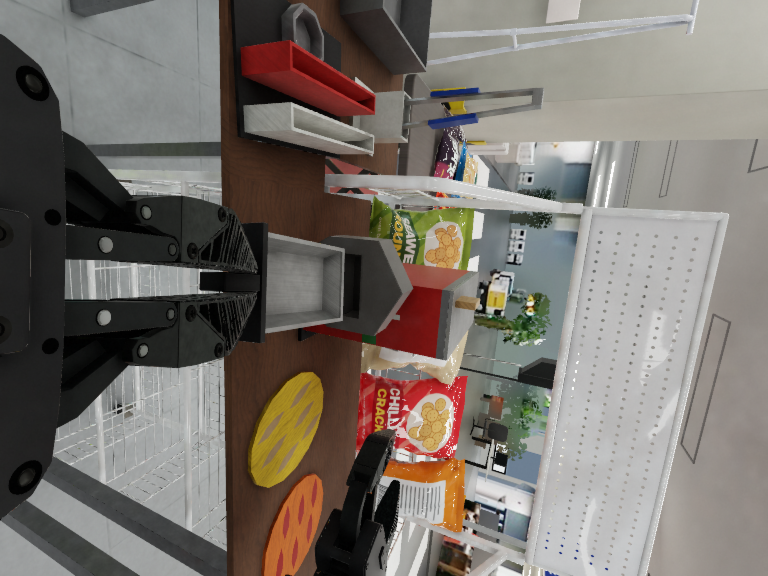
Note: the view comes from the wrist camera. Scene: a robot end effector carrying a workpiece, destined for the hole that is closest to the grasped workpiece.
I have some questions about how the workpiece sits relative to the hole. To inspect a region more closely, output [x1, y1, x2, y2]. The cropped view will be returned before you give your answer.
[180, 150, 450, 420]
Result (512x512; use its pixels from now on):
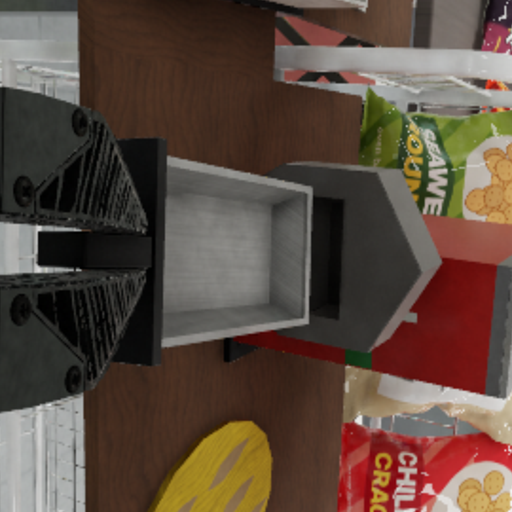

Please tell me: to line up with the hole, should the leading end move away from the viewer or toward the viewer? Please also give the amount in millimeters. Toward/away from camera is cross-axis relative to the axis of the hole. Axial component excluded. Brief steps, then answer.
Leading end at (293,255), hole at (324,258)
Gap along the axis ≈ 44.3 mm
Pushed straight in, it lands at (339,240)
Its miss has a component of 19.8 px toward the viewer
Scale that way ≈ 1.73 px/mm
Offset = 19.8 / 1.73 = 11.4 mm
Answer: away, 11.4 mm

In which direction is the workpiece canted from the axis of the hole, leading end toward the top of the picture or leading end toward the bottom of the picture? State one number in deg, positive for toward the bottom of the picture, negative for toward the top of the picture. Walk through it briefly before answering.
Leading end at (293,255)
50 mm back along its center line: (225,253)
If it were straight, that would be at (224,276)
The difference has a component of 21.7 px toward the top of the picture
At about 2.67 px/mm, that's 21.7 / 2.67 = 8.1 mm
Its back end leans asin(8.1 / 50) = 9° that way, so its leading end points toward the bottom of the picture
Answer: 9

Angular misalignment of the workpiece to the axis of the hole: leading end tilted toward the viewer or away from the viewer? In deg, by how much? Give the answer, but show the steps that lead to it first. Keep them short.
Leading end at (293,255)
50 mm back along its center line: (225,253)
If it were straight, that would be at (224,276)
The difference has a component of 7.0 px toward the viewer
At about 2.15 px/mm, that's 7.0 / 2.15 = 3.3 mm
Its back end leans asin(3.3 / 50) = 4° that way, so its leading end points away from the viewer
Answer: away, 4°

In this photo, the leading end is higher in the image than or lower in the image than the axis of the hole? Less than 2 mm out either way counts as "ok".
higher

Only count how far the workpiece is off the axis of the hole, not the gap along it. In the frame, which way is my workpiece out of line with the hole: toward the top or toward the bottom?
top

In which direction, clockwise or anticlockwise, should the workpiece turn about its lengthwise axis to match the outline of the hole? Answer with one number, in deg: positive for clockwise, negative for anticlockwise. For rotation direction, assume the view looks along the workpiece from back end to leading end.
6

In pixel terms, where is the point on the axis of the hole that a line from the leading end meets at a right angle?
(277,274)
